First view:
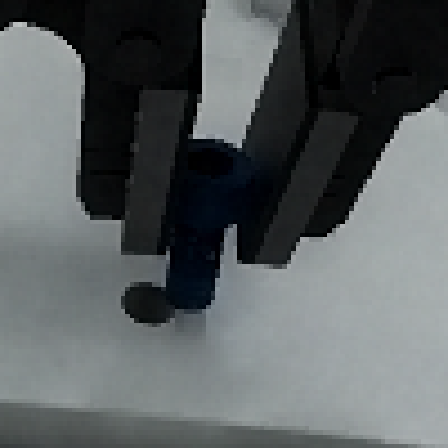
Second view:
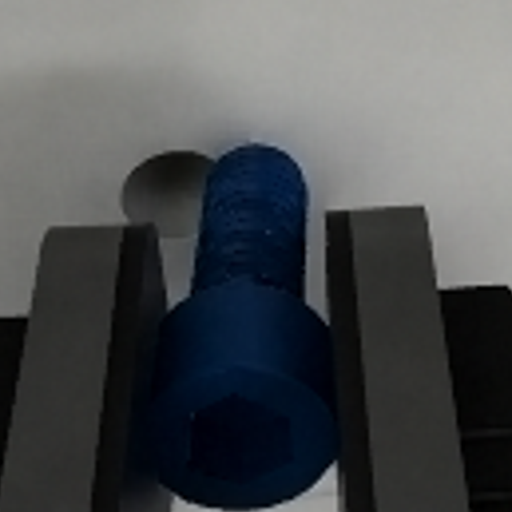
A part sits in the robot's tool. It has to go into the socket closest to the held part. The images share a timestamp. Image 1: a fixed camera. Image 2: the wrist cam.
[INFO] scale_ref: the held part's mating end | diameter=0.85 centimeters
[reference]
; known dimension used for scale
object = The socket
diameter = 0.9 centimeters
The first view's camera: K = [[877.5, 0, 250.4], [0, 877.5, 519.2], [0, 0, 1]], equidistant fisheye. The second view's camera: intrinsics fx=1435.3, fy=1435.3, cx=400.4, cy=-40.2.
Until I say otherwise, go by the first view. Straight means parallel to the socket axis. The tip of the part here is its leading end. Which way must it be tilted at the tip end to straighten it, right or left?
left
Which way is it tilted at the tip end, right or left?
right
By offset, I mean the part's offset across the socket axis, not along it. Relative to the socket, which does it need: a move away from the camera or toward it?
toward
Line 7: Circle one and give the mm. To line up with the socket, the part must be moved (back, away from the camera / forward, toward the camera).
Forward, toward the camera, 3.0 mm
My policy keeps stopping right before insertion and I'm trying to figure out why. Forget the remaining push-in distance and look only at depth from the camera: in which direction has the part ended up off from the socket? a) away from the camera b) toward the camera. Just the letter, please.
a
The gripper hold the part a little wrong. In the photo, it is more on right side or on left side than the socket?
Right side
